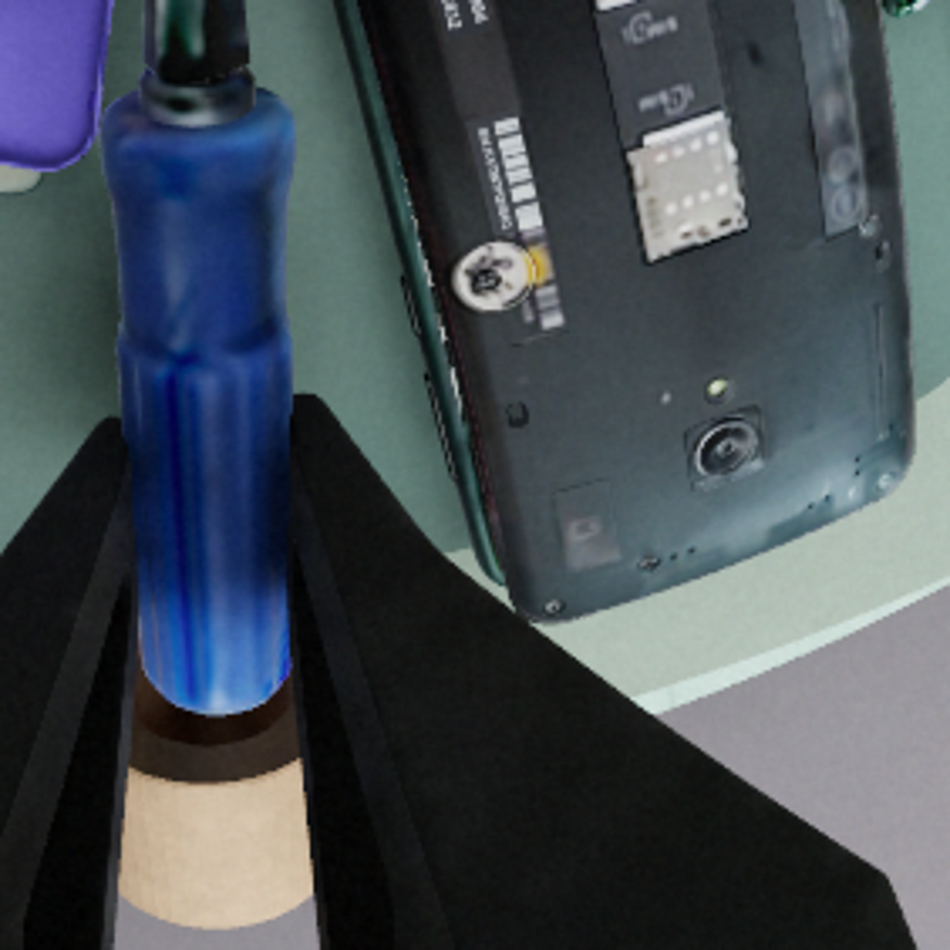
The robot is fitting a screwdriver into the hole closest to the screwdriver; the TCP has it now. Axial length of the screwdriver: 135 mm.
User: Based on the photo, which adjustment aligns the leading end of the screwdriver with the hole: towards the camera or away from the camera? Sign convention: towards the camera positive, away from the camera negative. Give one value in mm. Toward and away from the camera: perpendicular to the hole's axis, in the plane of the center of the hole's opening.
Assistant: -9.2
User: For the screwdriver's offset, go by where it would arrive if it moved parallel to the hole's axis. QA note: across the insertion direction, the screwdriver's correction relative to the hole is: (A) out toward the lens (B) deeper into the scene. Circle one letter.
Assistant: B
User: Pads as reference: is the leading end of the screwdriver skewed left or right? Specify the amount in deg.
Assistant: 1° right
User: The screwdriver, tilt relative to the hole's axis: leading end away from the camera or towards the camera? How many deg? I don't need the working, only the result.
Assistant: 5° away
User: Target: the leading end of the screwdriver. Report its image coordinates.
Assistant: [218, 674]
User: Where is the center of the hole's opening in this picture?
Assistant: [208, 686]
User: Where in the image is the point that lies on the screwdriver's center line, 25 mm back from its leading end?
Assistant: [210, 516]
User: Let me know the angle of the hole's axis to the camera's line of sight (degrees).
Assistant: 44
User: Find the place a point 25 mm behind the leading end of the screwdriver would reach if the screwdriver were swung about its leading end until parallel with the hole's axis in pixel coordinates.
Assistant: [210, 504]
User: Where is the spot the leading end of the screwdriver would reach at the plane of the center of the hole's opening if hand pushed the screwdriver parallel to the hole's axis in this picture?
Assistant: [221, 738]
